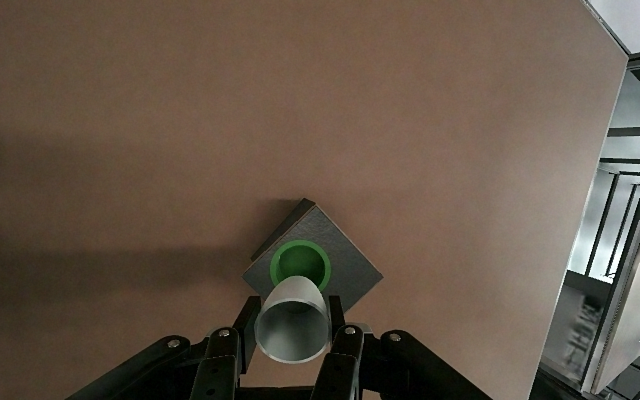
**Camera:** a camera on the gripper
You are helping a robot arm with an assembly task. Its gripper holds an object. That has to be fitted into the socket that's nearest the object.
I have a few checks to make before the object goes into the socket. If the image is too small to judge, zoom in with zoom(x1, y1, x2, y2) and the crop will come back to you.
zoom(230, 220, 380, 370)
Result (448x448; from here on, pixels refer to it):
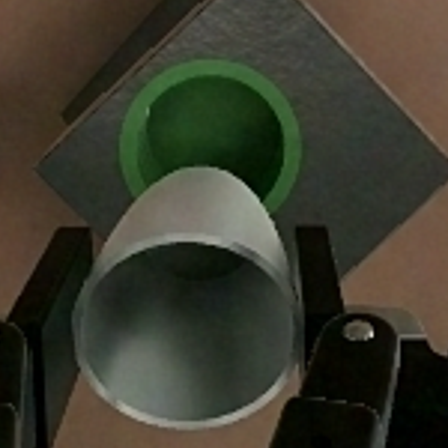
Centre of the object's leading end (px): (200, 217)
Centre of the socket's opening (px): (210, 149)
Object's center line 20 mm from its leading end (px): (194, 275)
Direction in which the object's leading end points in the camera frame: [-0.02, -0.24, 0.97]

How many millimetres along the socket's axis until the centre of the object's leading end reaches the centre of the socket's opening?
Can't tell exactly from this far: about 27 to 50 mm. A closer look would help.
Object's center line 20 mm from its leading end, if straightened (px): (193, 257)
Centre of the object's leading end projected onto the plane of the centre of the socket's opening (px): (209, 164)
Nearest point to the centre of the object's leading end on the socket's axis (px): (201, 198)

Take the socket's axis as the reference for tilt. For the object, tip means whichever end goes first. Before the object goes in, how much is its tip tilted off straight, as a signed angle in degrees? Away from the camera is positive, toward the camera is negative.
-12°

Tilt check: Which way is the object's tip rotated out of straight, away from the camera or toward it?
The tip is rotated 12° toward the camera.

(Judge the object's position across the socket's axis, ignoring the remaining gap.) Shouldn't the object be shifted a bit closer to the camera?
Yes

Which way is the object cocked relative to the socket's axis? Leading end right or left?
Left

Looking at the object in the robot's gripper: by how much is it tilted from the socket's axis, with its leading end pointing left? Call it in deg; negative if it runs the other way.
+2
